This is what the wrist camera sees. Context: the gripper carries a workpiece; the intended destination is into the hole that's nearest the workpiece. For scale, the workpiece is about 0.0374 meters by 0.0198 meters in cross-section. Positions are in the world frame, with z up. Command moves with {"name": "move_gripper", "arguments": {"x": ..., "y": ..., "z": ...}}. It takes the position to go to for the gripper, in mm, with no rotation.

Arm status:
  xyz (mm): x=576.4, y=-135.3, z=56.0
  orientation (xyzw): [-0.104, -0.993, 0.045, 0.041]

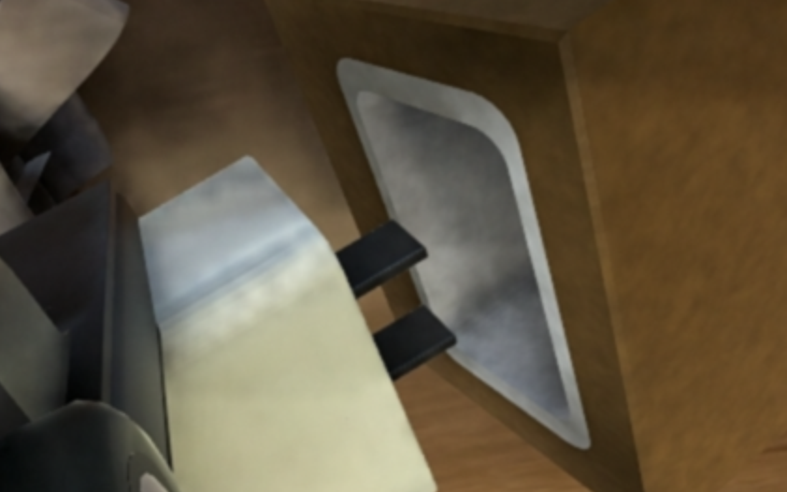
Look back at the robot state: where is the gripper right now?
x=576.4, y=-135.3, z=56.0
